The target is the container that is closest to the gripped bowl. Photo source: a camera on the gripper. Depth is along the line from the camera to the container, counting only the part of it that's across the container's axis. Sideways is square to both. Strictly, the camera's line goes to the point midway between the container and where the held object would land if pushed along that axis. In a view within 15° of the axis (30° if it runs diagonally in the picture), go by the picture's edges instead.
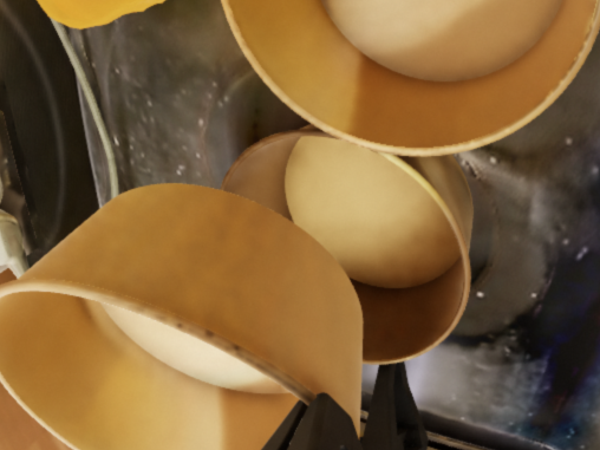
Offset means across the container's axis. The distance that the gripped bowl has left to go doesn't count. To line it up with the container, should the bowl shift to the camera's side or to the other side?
the other side

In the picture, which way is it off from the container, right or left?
left

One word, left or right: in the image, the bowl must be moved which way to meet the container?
right

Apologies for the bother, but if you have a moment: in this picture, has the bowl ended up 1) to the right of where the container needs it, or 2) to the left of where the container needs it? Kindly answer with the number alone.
2

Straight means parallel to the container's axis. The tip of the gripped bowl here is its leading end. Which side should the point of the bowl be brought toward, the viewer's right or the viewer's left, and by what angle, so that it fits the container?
The viewer's right, 15°

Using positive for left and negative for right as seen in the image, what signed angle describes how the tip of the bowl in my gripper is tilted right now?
15°
